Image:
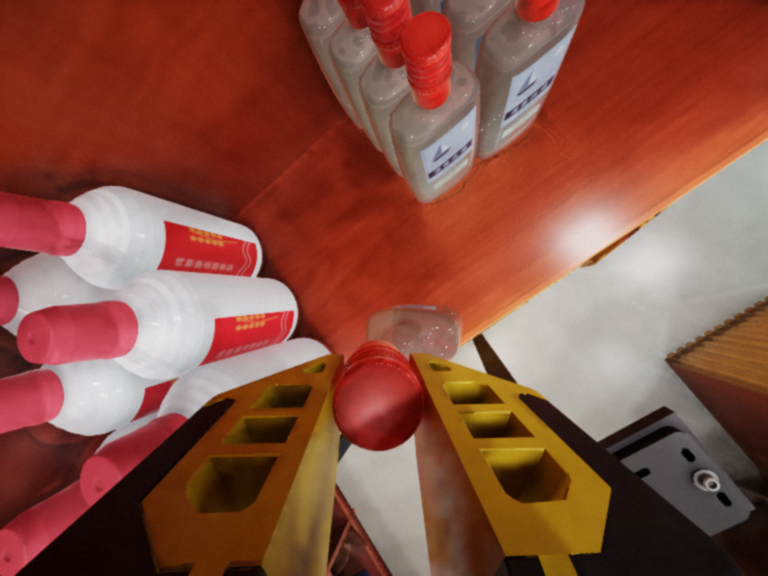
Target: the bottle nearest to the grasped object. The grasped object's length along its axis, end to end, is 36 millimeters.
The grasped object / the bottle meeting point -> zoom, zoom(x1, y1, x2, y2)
zoom(280, 270, 480, 470)
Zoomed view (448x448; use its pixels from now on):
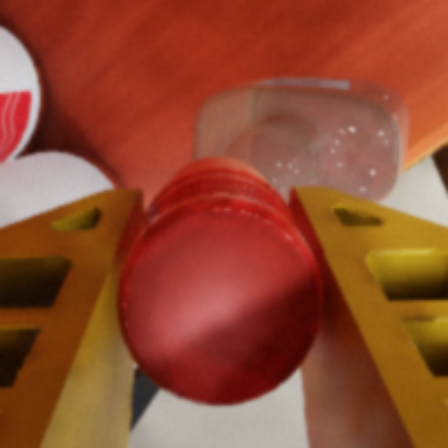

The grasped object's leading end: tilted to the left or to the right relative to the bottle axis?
left

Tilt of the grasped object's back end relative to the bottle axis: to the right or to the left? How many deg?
16° right

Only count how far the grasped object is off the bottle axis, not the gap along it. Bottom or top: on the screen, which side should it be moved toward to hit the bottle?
top

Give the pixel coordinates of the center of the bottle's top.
(262, 173)

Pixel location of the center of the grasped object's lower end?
(217, 219)

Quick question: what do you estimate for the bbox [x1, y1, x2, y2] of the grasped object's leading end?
[153, 156, 280, 284]

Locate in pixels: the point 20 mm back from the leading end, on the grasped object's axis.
(218, 257)

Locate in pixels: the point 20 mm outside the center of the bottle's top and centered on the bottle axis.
(241, 194)

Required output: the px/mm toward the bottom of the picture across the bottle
4.8

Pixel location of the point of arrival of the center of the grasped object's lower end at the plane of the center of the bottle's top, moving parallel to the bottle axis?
(255, 182)
